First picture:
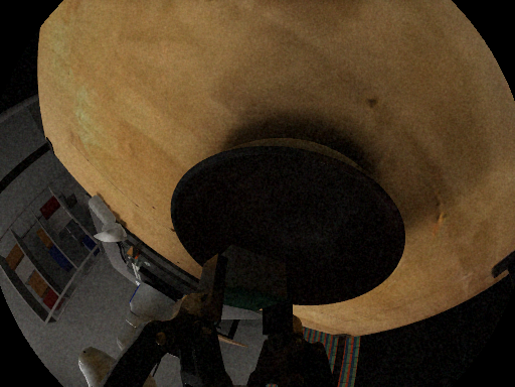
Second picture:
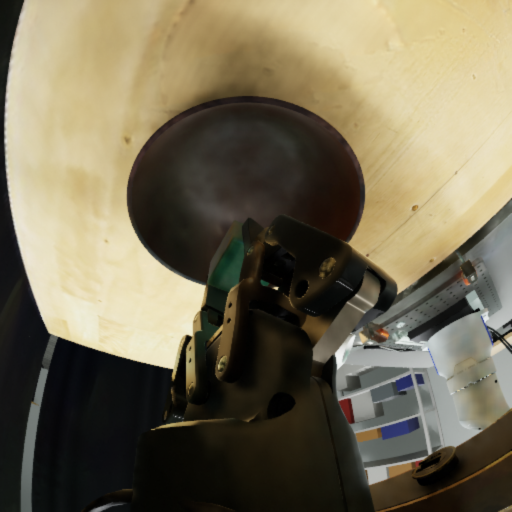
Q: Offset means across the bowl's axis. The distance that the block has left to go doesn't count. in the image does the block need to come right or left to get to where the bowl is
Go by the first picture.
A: right

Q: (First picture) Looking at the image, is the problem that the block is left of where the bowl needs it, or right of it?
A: It's left of it.

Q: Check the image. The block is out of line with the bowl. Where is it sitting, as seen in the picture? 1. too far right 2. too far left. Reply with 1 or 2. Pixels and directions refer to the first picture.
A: 2

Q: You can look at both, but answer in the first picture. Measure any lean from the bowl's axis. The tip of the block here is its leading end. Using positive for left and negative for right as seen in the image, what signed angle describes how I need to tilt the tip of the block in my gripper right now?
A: -14°
